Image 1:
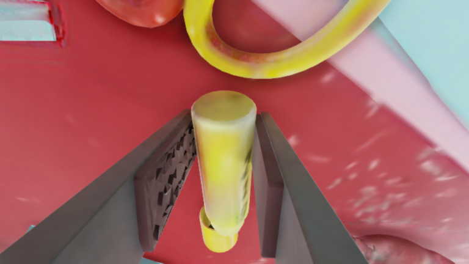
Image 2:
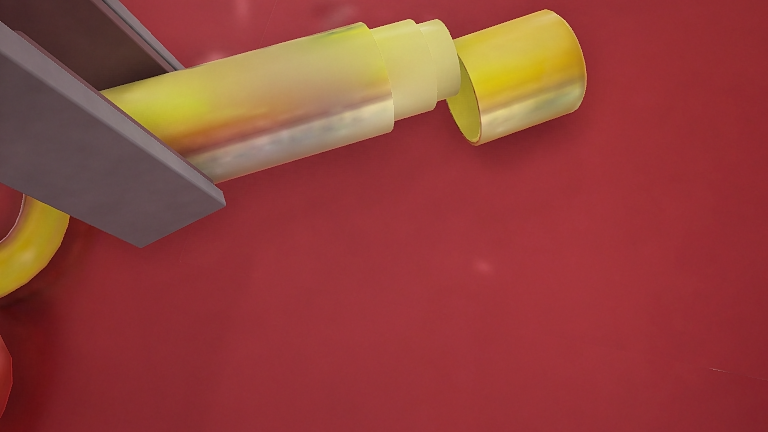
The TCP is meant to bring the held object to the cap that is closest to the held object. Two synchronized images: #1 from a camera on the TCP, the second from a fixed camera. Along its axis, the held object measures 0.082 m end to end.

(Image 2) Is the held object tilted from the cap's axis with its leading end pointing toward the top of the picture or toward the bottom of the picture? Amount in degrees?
down, 2 degrees
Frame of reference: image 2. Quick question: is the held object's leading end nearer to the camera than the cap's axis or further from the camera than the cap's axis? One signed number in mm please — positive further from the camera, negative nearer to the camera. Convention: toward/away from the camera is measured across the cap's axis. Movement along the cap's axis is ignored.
-2.0
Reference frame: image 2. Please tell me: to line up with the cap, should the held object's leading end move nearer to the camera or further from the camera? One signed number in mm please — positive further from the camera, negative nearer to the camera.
2.0
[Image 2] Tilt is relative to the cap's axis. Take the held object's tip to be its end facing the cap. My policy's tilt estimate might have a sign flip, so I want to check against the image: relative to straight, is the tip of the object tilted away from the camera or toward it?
The tip is tilted away from the camera.
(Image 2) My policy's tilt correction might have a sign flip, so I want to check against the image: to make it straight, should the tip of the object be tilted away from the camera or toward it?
The tip should be tilted toward the camera.
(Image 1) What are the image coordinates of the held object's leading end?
[227, 222]
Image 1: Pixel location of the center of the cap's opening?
[218, 213]
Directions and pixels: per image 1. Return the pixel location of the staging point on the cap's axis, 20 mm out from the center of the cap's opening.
[216, 192]
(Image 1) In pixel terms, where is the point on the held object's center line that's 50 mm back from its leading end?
[225, 165]
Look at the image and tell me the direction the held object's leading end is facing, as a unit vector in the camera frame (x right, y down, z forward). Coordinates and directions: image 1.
[0.00, 0.78, 0.62]
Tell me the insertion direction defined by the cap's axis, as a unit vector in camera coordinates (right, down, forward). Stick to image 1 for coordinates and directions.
[0.01, 0.81, 0.58]
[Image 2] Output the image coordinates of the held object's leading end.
[444, 58]
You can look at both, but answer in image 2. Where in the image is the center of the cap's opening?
[459, 94]
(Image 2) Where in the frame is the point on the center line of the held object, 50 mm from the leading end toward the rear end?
[223, 120]
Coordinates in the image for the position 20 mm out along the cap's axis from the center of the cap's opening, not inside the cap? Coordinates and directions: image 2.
[376, 123]
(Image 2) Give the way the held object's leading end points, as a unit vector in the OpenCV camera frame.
[0.94, -0.30, 0.18]
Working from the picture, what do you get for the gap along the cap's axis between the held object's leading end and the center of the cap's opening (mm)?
1.3 mm
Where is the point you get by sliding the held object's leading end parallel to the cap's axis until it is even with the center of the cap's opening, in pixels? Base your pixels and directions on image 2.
[450, 56]
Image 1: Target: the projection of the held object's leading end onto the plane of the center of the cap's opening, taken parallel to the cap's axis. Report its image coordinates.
[227, 223]
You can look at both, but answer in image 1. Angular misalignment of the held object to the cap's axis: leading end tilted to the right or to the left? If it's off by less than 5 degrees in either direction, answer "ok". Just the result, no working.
ok
